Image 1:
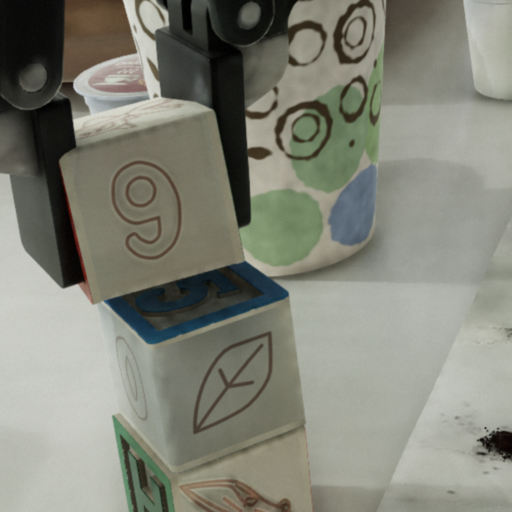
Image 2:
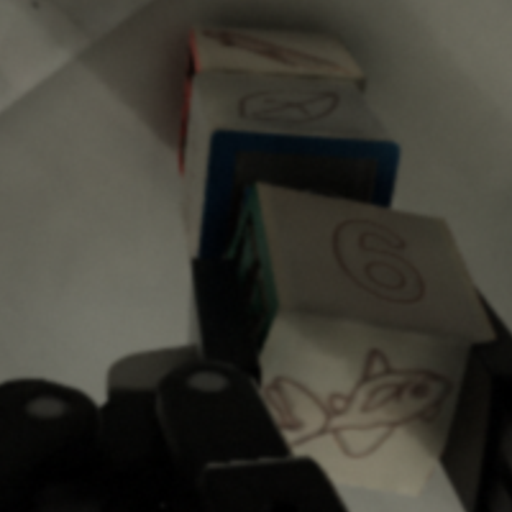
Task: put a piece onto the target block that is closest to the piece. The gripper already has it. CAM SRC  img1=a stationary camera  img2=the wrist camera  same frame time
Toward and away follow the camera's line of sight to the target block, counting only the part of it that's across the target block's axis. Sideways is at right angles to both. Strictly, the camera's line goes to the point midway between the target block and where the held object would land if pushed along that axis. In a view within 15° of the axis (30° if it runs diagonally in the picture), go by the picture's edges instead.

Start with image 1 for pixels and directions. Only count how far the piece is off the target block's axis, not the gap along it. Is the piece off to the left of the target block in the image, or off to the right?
It's off to the left.

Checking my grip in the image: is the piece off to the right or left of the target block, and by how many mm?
Left, 6 mm

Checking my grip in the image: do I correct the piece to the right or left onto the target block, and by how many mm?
Right, 6 mm

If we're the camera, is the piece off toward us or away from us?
away from us

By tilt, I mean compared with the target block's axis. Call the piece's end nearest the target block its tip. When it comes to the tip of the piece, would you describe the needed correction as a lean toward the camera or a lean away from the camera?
Away

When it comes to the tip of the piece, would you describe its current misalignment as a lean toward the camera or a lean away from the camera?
Toward

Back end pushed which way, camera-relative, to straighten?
Toward the camera.

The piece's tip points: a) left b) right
b
